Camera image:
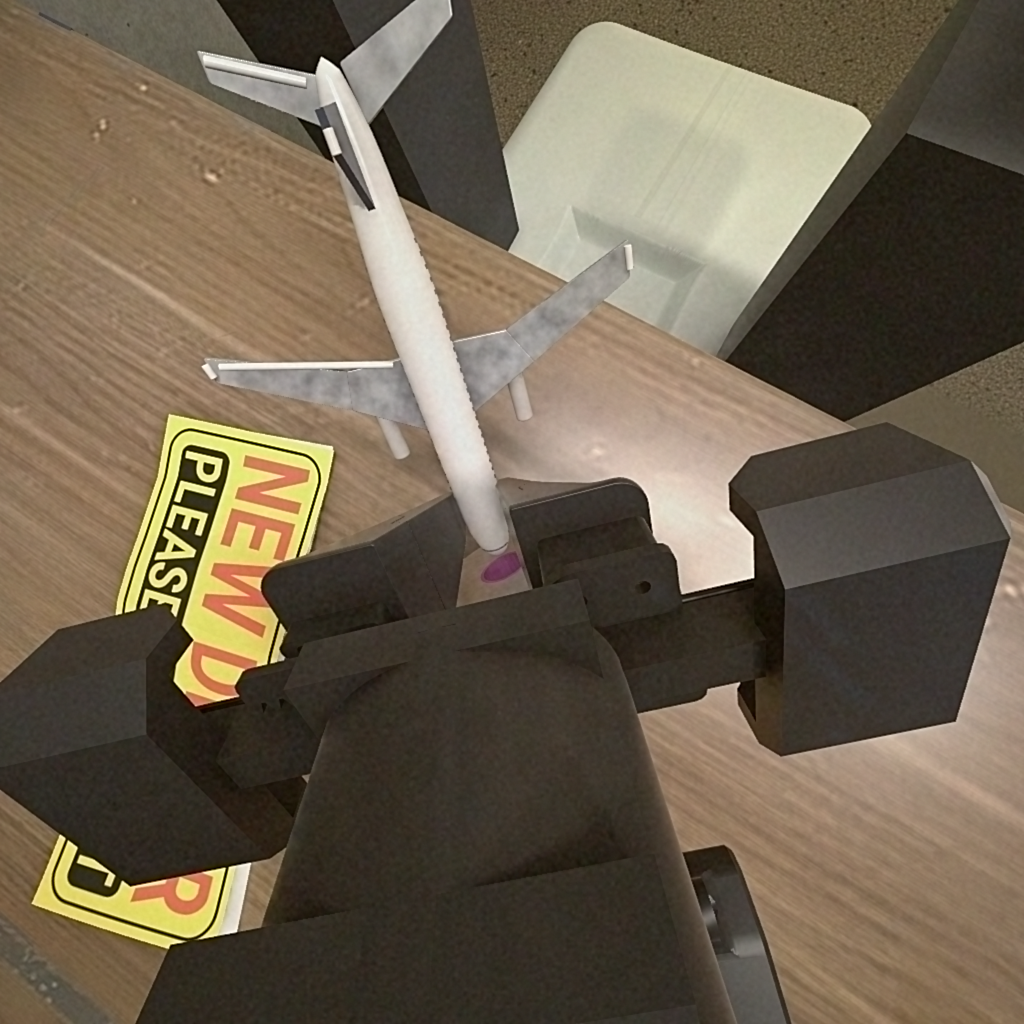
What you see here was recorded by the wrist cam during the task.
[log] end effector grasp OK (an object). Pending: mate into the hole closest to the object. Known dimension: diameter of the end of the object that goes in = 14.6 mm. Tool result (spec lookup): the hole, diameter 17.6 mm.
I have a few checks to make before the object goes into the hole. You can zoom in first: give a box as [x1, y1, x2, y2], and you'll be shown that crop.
[400, 430, 590, 620]
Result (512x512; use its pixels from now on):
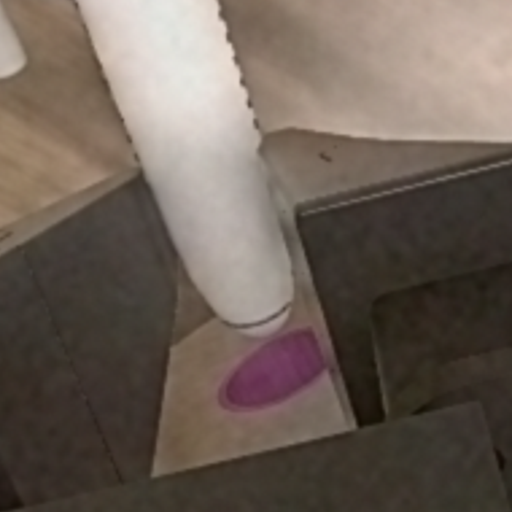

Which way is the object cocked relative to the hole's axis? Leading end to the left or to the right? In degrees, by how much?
Left, 6°

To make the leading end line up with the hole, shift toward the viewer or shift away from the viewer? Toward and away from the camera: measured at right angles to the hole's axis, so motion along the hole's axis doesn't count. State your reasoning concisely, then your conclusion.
Leading end at (266, 330), hole at (282, 367)
Gap along the axis ≈ 4.1 mm
Pushed straight in, it lands at (278, 354)
Its miss has a component of 13.0 px away from the viewer
Scale that way ≈ 2.92 px/mm
Offset = 13.0 / 2.92 = 4.5 mm
Final answer: Toward

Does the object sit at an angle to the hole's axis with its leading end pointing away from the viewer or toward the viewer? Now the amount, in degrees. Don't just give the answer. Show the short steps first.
If it were straight, the object would be seen about 67° from end-on
It's seen about 50° from end-on
Its rear end leans 67 - 50 = 17° toward the viewer, so its leading end points away from the viewer
Final answer: Away, 17°

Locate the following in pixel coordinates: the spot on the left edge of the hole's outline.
(226, 397)

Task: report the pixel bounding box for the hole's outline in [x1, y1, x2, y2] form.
[225, 329, 339, 406]

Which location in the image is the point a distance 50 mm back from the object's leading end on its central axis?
(154, 28)

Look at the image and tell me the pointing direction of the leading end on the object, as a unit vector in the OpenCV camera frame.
[0.25, 0.77, 0.58]

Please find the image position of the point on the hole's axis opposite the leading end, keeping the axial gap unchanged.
(269, 343)

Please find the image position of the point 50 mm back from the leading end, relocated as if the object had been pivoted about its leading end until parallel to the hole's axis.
(96, 17)
